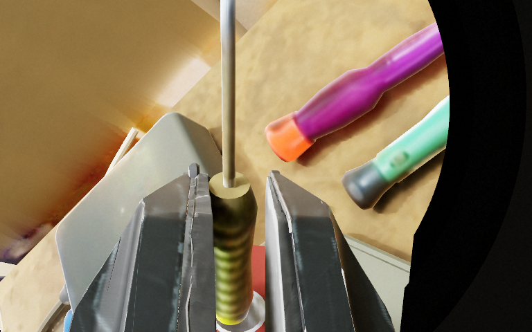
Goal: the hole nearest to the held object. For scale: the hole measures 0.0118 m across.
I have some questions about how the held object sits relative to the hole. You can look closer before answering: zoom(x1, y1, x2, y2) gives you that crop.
zoom(160, 162, 330, 332)
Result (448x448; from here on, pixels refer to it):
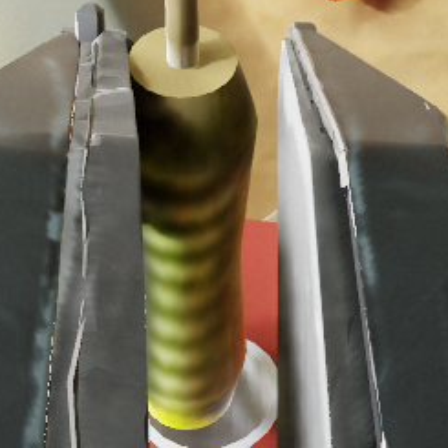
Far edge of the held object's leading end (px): (185, 352)
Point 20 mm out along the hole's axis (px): (198, 246)
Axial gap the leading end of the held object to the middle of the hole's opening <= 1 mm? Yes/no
Yes
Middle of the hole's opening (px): (206, 392)
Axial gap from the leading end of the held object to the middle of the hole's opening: 0 mm
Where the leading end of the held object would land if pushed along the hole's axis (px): (188, 394)
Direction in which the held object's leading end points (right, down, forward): [-0.03, 0.76, 0.65]
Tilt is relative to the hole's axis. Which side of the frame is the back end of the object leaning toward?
Right
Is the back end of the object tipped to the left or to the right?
right
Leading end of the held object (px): (188, 391)
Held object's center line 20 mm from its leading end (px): (185, 244)
